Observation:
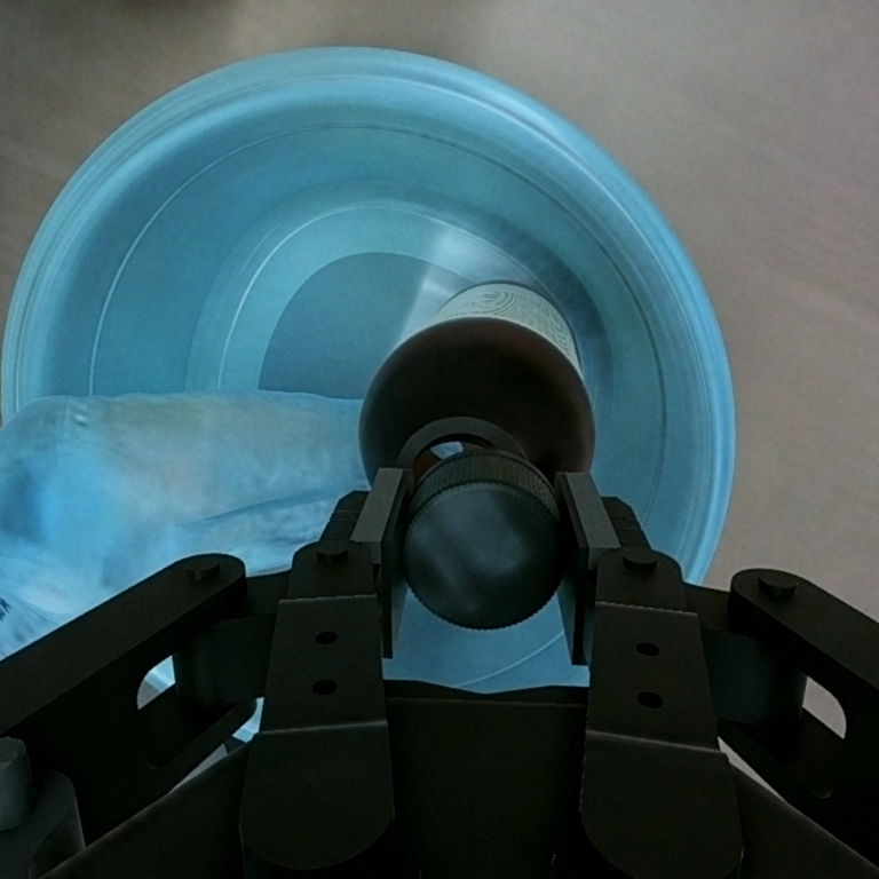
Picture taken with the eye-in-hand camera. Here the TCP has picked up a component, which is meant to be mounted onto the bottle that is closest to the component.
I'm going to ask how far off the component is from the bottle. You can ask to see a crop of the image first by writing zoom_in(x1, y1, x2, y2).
zoom_in(350, 330, 680, 660)
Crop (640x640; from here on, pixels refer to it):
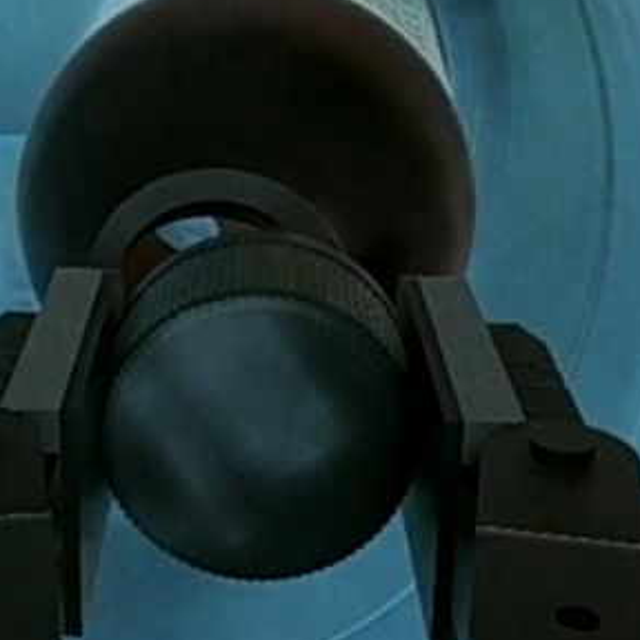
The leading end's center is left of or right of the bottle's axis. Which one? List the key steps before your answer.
Leading end at (258, 370), bottle at (216, 300)
Gap along the axis ≈ 22.6 mm
Pushed straight on, it lands at (273, 296)
Its miss has a component of 54.1 px right
Scale that way ≈ 8.47 px/mm
Offset = 54.1 / 8.47 = 6.4 mm
Final answer: right
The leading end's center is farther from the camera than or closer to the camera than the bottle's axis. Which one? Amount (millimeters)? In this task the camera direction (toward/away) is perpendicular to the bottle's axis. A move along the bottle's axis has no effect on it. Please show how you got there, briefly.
Leading end at (258, 370), bottle at (216, 300)
Gap along the axis ≈ 22.6 mm
Pushed straight on, it lands at (273, 296)
Its miss has a component of 18.0 px closer to the camera
Scale that way ≈ 7.89 px/mm
Offset = 18.0 / 7.89 = 2.3 mm
Final answer: closer, 2.3 mm
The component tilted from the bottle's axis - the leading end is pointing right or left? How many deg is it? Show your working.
Leading end at (258, 370)
10 mm back along its center line: (258, 411)
If it were straight, that would be at (250, 411)
The difference has a component of 7.4 px right
At about 10.36 px/mm, that's 7.4 / 10.36 = 0.7 mm
Its rear end leans asin(0.7 / 10) = 4° that way, so its leading end points left
Final answer: left, 4 deg
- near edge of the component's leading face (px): (294, 233)
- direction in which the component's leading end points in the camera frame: [0.06, -0.29, 0.96]
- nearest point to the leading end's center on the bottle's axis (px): (193, 375)
